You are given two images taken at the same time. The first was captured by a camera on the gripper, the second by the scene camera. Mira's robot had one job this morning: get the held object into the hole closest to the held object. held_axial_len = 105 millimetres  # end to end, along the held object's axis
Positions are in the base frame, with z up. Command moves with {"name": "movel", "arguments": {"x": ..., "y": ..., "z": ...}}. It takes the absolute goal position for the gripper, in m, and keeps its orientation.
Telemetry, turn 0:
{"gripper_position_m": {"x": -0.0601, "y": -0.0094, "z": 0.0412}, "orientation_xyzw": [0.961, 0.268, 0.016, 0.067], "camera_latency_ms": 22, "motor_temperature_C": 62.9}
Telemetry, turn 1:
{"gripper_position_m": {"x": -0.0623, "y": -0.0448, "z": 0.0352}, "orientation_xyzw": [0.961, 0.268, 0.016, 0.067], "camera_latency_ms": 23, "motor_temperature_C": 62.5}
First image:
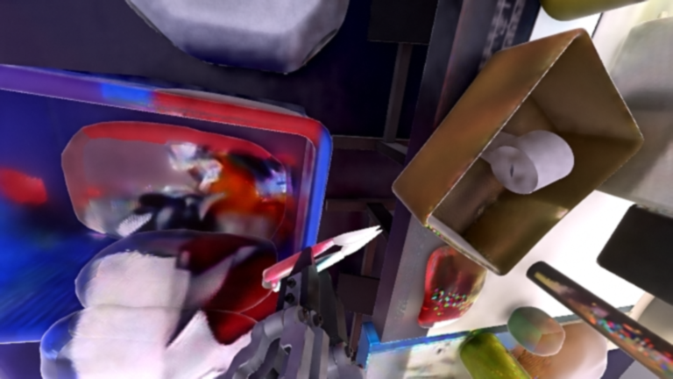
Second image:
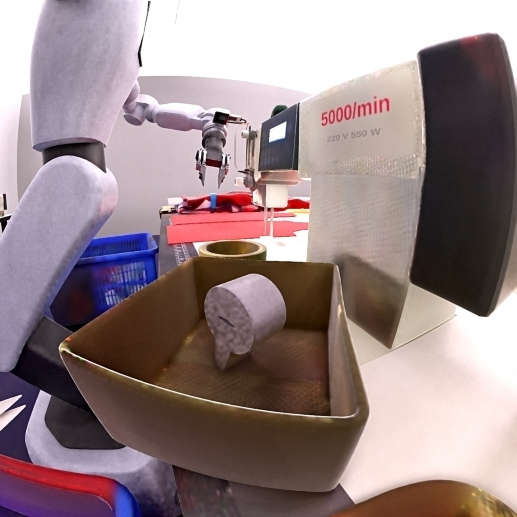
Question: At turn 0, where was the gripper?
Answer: {"x": -0.0601, "y": -0.0094, "z": 0.0412}
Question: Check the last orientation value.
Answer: [0.961, 0.268, 0.016, 0.067]
